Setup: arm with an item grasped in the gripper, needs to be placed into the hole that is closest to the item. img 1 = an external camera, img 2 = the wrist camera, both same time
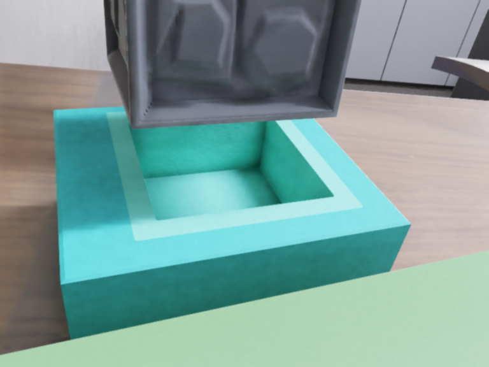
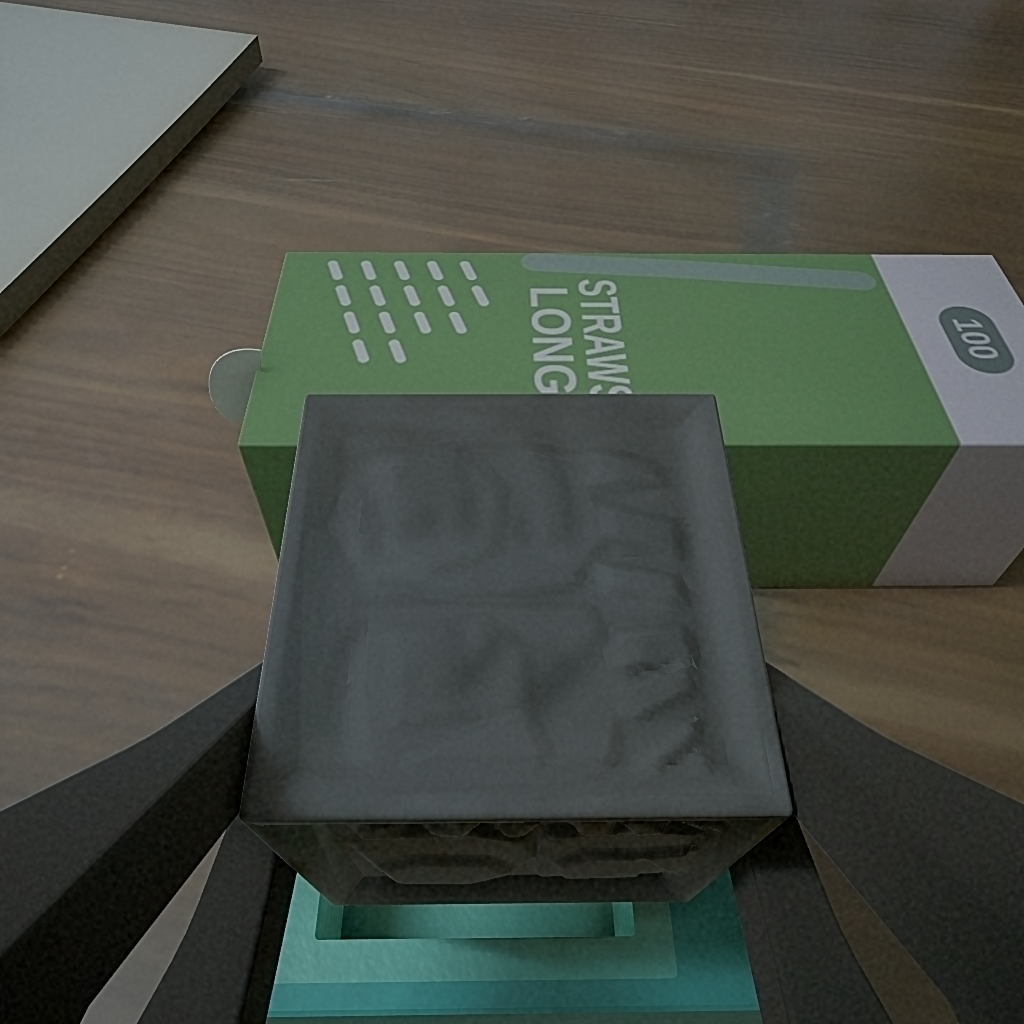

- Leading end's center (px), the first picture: (211, 86)
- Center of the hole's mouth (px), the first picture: (223, 155)
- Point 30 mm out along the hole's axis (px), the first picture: (233, 68)
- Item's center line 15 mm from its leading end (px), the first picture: (214, 33)
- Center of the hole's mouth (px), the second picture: (477, 780)
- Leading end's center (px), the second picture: (509, 728)
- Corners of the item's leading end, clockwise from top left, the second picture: (361, 586), (653, 584), (690, 902), (331, 906)
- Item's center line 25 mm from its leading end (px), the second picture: (511, 670)
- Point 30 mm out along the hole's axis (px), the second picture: (474, 711)
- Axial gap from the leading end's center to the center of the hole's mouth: 24.4 mm
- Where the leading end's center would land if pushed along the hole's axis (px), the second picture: (507, 782)
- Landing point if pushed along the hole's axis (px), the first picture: (206, 156)
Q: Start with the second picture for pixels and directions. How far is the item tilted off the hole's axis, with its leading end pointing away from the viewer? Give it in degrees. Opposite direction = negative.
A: 6
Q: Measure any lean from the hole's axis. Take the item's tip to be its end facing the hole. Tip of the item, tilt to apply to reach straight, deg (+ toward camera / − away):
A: 6°
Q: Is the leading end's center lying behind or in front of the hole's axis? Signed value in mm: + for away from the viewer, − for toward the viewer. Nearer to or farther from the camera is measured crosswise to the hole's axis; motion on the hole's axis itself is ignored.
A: -0.5
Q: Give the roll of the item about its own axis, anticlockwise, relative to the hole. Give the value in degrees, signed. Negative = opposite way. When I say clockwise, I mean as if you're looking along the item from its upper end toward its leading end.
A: 0
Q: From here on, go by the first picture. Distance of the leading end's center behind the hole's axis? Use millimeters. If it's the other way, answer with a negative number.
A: -1.5
